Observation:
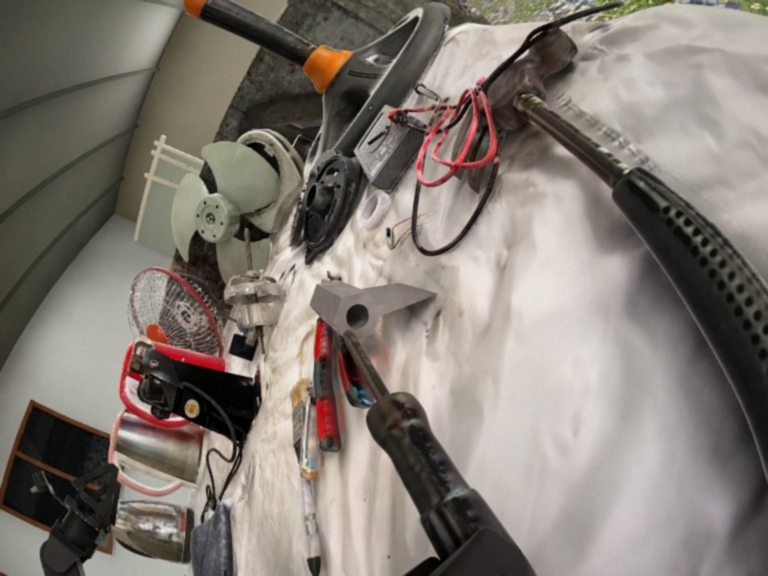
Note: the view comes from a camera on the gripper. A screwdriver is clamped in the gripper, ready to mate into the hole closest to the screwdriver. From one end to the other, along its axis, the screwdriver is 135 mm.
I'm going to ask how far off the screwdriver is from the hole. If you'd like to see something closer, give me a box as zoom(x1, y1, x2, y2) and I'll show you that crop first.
zoom(290, 280, 390, 380)
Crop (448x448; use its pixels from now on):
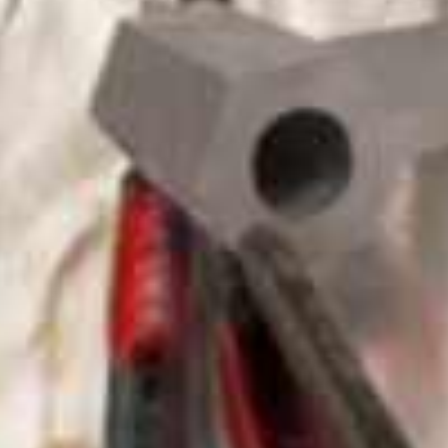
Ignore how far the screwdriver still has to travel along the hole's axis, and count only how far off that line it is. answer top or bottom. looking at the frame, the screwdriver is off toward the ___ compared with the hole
bottom
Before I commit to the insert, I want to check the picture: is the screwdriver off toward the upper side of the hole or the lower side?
It's off toward the lower side in the picture.
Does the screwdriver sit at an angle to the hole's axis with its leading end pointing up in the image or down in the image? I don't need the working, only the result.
up
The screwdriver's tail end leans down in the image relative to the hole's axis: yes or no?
yes
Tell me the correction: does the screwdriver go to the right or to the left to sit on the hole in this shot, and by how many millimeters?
To the right, 8.3 millimeters
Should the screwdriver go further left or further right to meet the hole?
right
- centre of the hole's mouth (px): (303, 164)
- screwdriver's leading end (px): (249, 227)
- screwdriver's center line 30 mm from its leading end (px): (353, 419)
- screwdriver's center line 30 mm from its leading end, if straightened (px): (369, 317)
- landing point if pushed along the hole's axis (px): (233, 215)
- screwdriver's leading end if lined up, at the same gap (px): (321, 174)
